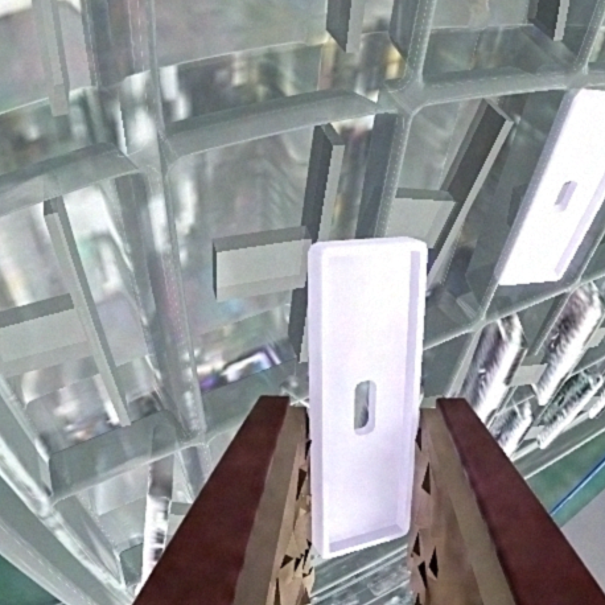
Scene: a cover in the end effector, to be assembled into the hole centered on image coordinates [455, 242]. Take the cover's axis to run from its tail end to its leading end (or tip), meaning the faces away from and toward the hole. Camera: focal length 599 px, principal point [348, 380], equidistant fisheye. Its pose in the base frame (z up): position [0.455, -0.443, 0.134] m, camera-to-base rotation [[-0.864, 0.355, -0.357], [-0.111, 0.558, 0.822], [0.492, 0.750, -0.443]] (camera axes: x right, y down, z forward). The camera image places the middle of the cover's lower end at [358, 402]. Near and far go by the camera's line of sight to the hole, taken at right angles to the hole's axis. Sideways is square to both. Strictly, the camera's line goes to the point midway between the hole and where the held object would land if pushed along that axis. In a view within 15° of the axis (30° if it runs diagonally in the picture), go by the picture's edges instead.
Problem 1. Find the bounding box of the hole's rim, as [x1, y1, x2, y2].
[359, 90, 570, 369]
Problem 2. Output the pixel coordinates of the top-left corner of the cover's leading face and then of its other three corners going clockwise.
[305, 242], [412, 235], [397, 522], [310, 546]
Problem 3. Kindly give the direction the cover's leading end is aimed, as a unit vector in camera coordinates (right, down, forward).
[-0.44, -0.35, 0.83]
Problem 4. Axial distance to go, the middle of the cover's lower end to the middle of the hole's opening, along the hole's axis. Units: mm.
10.8 mm
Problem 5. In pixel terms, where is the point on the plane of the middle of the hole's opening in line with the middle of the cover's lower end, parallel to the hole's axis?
[312, 332]
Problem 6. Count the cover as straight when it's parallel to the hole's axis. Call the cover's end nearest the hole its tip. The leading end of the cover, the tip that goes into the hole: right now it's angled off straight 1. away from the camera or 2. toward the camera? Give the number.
1
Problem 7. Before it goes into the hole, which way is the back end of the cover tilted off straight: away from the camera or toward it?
The back end is tilted 29.1° toward the camera.
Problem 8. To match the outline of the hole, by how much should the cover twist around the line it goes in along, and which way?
Anticlockwise, 10.9°.
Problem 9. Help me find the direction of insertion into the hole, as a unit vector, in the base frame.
[0.00, 0.00, -1.00]
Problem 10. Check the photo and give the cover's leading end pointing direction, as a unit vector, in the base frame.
[-0.04, 0.53, -0.84]
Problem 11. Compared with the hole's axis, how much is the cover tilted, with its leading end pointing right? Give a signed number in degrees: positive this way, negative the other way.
-14.7
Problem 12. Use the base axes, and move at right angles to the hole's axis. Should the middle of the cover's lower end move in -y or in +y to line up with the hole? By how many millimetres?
7.7 mm -y
